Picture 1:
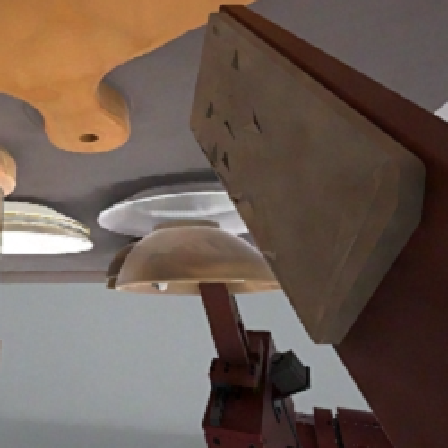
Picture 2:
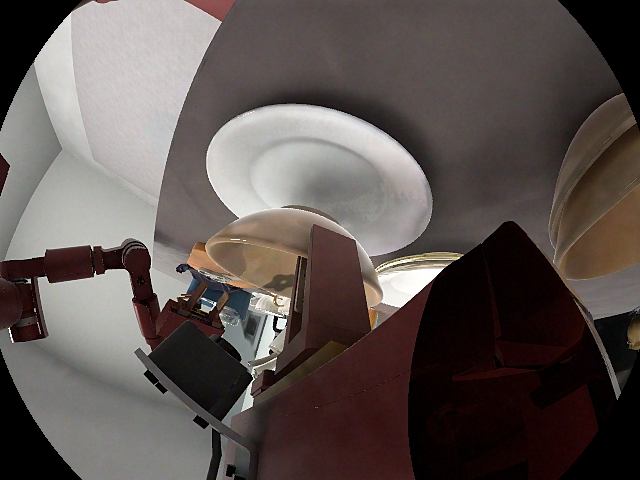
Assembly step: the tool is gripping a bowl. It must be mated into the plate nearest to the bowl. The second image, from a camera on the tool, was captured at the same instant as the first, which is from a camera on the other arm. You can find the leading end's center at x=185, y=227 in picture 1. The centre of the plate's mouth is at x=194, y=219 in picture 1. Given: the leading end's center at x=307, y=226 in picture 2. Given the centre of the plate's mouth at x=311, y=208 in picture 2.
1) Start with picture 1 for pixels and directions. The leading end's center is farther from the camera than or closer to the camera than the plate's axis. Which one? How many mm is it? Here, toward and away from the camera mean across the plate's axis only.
12.5 mm closer
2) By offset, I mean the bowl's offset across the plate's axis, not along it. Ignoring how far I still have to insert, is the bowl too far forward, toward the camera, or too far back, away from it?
It's too far forward.
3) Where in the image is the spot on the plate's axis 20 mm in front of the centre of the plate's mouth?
x=198, y=243
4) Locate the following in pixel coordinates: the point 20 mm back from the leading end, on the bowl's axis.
x=189, y=251
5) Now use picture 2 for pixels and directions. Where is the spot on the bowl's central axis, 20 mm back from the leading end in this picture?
x=301, y=248
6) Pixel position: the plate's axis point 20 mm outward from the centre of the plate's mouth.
x=304, y=230
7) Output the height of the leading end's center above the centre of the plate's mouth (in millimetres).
8.5
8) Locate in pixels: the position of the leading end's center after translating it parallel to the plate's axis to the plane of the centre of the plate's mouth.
x=310, y=217
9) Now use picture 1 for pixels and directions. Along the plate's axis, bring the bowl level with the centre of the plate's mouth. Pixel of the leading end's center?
x=184, y=217
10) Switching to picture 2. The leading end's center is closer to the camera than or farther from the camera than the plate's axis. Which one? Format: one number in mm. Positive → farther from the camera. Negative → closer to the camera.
+14.9
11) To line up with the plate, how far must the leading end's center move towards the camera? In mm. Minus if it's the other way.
+14.9
